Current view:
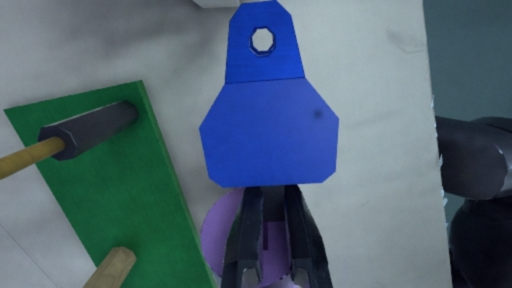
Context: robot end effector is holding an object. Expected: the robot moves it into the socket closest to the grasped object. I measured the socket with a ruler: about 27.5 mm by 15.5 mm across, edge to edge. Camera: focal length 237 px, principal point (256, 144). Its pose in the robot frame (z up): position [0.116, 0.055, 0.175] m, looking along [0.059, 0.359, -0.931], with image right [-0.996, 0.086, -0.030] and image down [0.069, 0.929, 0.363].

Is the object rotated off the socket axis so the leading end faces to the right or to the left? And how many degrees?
Left, 1 degree

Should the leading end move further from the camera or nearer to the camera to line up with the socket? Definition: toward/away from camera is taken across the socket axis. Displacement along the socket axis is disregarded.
Nearer

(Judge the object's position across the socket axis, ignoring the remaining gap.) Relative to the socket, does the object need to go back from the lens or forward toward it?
Forward toward the lens, 7 mm.

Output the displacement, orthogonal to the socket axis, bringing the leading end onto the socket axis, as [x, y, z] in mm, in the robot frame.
[12.0, 2.7, 7.4]

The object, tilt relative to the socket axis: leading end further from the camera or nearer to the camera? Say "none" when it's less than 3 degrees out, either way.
Nearer

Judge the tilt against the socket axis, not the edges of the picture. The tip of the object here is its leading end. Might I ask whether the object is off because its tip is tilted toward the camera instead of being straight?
Yes

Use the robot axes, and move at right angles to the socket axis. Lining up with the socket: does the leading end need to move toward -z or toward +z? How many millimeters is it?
+z, 7 mm

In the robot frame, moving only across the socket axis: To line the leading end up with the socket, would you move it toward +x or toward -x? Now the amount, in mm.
+x, 12 mm

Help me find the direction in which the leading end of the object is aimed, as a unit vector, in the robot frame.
[0.00, 1.00, -0.07]

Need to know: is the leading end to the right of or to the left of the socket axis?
Right

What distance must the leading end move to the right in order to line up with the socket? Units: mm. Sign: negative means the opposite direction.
-13
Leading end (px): (273, 206)
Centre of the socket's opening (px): (254, 226)
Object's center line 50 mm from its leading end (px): (268, 125)
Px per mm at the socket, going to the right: 1.7
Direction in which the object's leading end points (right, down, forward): [0.09, 0.90, 0.43]
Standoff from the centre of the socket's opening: 7 mm
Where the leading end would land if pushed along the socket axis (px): (274, 213)
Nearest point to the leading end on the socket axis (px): (252, 220)
